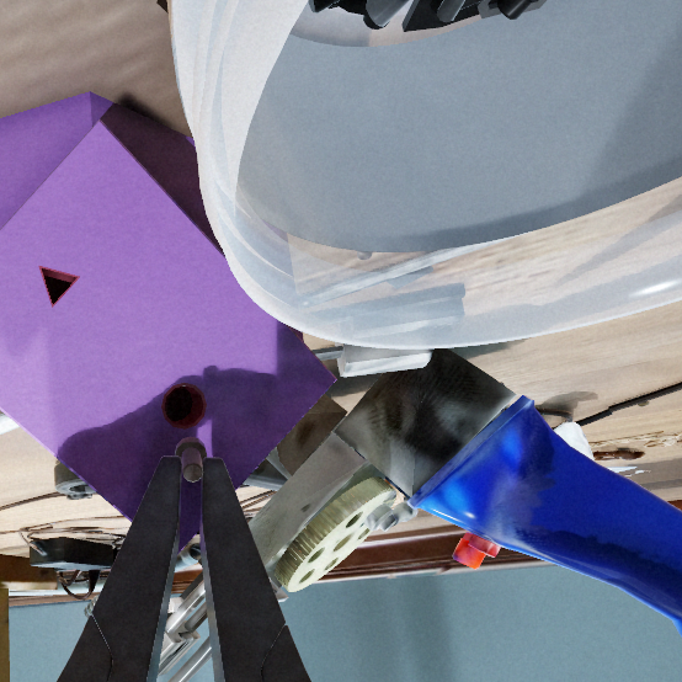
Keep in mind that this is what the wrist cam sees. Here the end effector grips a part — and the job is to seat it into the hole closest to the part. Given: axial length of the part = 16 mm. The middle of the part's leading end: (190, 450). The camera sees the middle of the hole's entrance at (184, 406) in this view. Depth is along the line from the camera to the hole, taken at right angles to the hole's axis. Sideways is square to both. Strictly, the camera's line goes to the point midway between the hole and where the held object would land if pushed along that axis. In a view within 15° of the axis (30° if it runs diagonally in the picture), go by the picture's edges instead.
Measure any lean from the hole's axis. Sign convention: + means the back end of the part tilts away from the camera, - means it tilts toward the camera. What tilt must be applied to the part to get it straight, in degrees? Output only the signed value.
+9
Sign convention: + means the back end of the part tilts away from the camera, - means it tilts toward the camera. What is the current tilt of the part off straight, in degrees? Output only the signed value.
-9
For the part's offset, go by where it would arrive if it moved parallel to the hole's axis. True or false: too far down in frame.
True
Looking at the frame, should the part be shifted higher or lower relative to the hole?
Higher
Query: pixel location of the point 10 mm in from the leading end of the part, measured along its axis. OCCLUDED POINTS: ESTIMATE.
(192, 463)
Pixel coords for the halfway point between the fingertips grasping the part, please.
(195, 461)
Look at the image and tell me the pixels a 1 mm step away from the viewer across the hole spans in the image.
4.1
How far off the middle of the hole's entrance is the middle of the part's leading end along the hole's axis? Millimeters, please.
Can't tell exactly from nearly end-on: about 7 to 22 mm. A look from the side would help.
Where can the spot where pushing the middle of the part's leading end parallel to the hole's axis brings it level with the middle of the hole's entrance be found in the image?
(179, 443)
